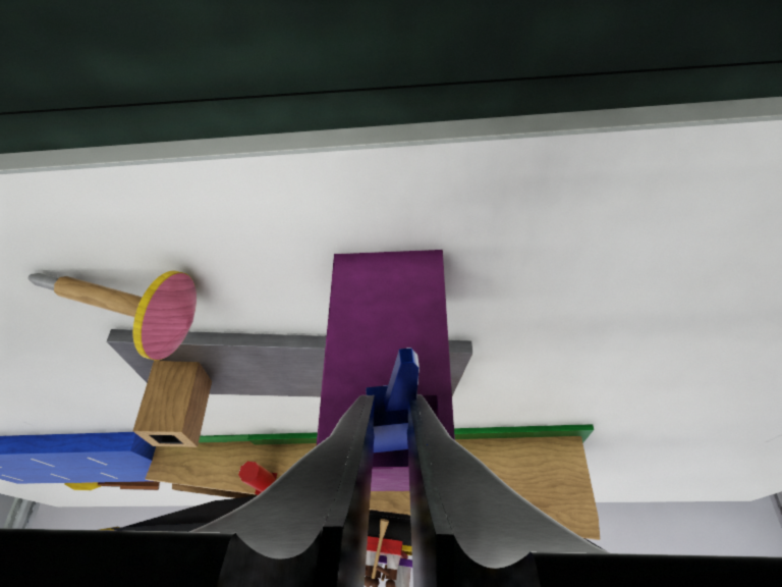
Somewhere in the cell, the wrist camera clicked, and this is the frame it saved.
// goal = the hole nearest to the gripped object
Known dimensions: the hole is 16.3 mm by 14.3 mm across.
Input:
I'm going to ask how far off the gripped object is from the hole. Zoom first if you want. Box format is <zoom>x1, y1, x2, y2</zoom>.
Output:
<zoom>330, 350, 480, 500</zoom>
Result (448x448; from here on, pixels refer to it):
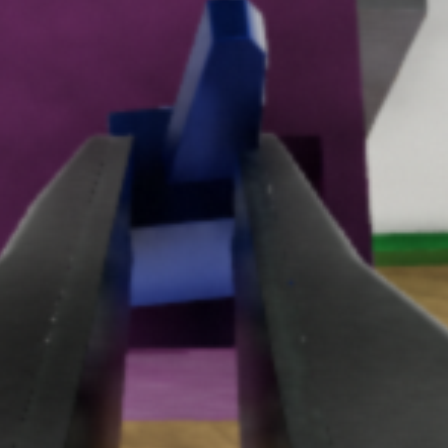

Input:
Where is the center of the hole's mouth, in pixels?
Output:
[253, 195]

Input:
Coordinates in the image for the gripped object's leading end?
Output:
[187, 247]

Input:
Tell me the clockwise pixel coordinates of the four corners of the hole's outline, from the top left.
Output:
[182, 137], [322, 135], [327, 257], [181, 259]

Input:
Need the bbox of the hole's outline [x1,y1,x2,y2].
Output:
[181, 135, 327, 259]

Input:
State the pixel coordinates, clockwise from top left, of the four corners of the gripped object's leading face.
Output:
[121, 202], [242, 189], [256, 294], [129, 307]

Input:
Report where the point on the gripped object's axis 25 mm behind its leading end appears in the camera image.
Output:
[184, 169]

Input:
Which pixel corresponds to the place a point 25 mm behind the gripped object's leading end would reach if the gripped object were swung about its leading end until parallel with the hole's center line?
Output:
[168, 173]

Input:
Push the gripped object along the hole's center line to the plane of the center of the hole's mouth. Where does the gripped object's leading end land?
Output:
[187, 249]

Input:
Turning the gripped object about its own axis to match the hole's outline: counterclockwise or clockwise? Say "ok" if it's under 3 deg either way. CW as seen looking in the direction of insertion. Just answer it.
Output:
clockwise

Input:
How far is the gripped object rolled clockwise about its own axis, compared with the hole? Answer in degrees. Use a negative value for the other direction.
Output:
-6.1

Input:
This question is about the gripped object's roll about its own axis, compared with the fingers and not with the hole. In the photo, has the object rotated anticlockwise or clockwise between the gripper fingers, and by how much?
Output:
It has rotated 6.7° anticlockwise between the fingers.

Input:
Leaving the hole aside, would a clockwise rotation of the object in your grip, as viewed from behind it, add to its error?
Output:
No

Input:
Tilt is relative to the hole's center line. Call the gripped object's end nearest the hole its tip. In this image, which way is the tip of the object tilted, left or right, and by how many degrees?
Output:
Left, 3.6 degrees

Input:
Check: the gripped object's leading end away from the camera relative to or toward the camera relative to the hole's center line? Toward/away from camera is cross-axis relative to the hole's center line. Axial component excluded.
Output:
toward

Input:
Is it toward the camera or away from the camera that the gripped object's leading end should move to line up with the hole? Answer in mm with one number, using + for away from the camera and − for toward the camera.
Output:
+4.7
